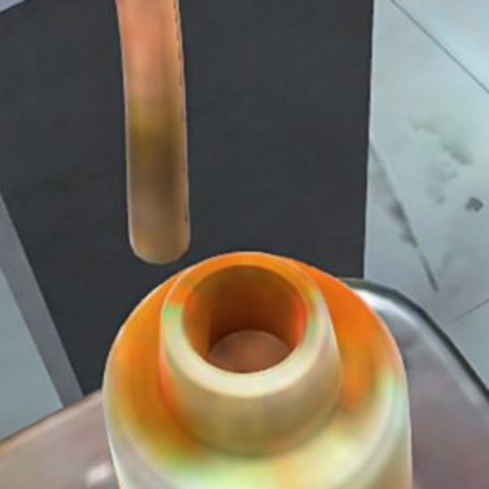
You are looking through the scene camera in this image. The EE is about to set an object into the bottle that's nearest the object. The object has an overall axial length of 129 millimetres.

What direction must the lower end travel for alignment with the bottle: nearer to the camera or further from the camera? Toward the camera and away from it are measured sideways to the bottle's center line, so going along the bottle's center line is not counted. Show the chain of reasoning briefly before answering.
Lower end at [161, 244], bottle at [243, 319]
Gap along the axis ≈ 13.3 mm
Pushed straight in, it lands at [173, 298]
Its miss has a component of 32.4 px further from the camera
Scale that way ≈ 7.21 px/mm
Offset = 32.4 / 7.21 = 4.5 mm
Final answer: nearer

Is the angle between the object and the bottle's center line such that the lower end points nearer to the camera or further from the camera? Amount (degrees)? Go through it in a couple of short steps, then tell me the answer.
Lower end at [161, 244]
30 mm back along its center line: [124, 64]
If it were straight, that would be at [124, 83]
The difference has a component of 19.0 px further from the camera
At about 7.98 px/mm, that's 19.0 / 7.98 = 2.4 mm
Its top leans asin(2.4 / 30) = 5° that way, so its lower end points nearer to the camera
Final answer: 5° nearer

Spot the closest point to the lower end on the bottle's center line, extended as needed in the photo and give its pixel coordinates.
[236, 264]

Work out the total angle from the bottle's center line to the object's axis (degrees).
5
